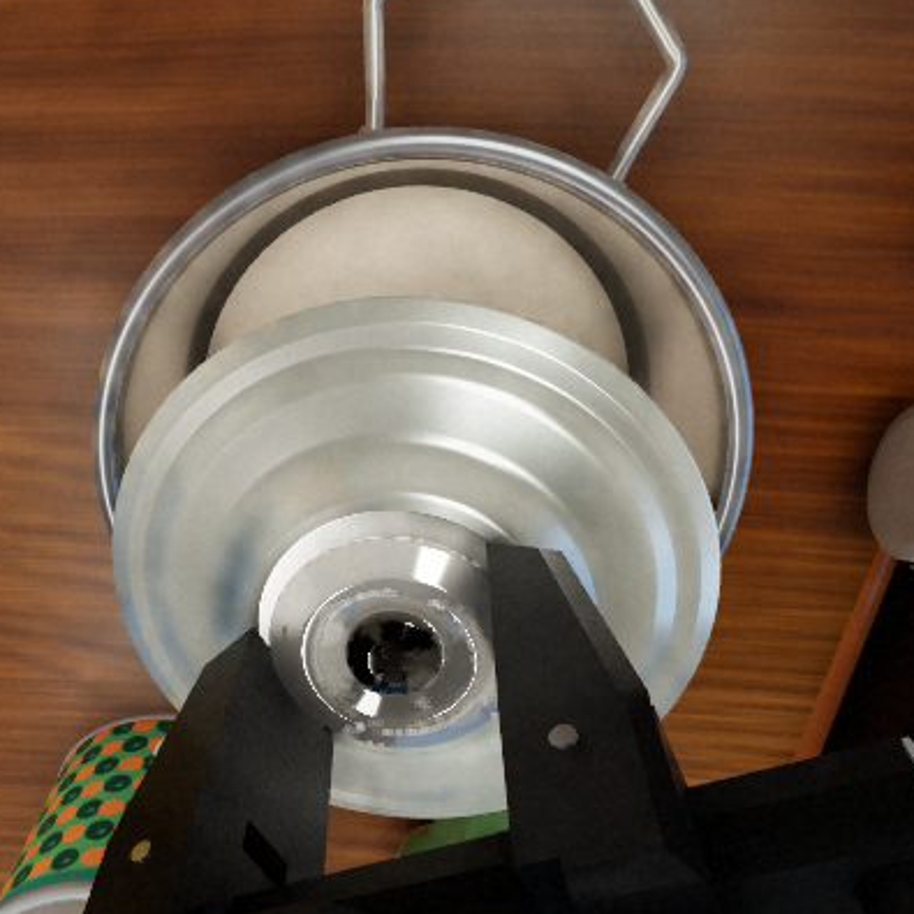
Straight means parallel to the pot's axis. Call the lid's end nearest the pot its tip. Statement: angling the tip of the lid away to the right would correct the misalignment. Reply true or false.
false
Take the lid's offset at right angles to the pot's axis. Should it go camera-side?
Yes.
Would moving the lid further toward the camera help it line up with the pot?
Yes
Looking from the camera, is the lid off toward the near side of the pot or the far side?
Far side
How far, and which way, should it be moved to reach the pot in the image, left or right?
1 mm right
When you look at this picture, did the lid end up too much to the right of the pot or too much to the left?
left
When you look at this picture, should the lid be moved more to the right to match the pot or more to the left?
right
